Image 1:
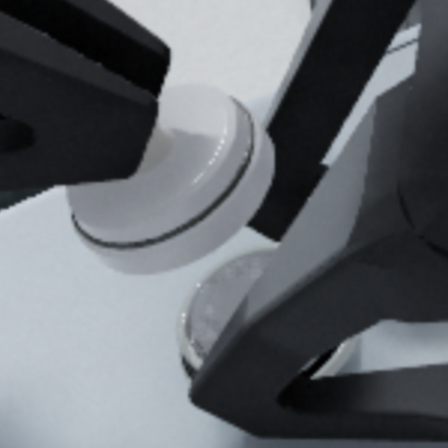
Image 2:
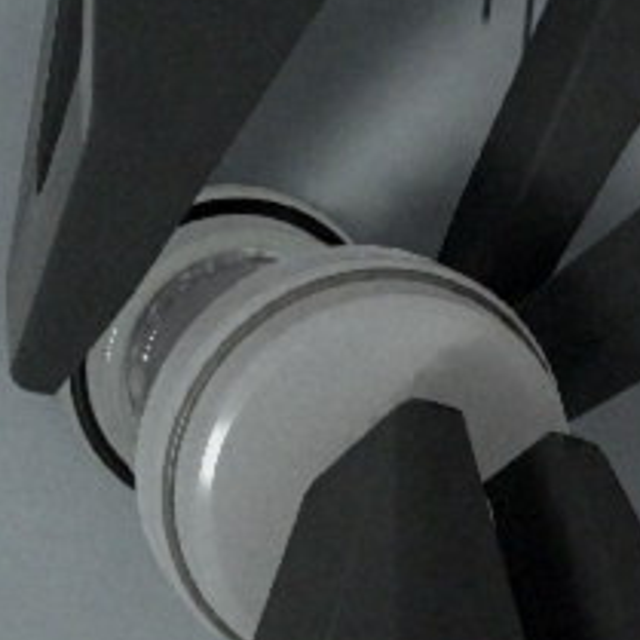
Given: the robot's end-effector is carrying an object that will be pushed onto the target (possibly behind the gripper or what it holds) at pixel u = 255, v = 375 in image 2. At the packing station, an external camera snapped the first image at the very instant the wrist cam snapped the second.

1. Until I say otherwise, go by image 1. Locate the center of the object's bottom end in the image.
(177, 195)
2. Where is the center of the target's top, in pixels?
(247, 304)
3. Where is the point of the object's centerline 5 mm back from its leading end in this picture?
(162, 173)
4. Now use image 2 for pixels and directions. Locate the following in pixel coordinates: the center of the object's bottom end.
(343, 452)
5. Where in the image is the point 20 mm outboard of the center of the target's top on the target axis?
(335, 444)
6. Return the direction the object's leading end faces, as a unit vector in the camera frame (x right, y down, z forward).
[-0.36, -0.22, 0.91]
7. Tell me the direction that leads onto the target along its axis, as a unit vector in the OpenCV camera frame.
[-0.38, -0.24, 0.89]
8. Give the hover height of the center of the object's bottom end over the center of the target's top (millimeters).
26 mm
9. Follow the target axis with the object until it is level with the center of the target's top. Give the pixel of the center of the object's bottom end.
(238, 361)
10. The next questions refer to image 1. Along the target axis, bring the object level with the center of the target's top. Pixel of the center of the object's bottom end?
(254, 293)
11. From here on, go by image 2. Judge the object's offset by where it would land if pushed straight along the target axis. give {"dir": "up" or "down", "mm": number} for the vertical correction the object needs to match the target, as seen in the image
{"dir": "down", "mm": 1}
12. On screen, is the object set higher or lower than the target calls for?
higher
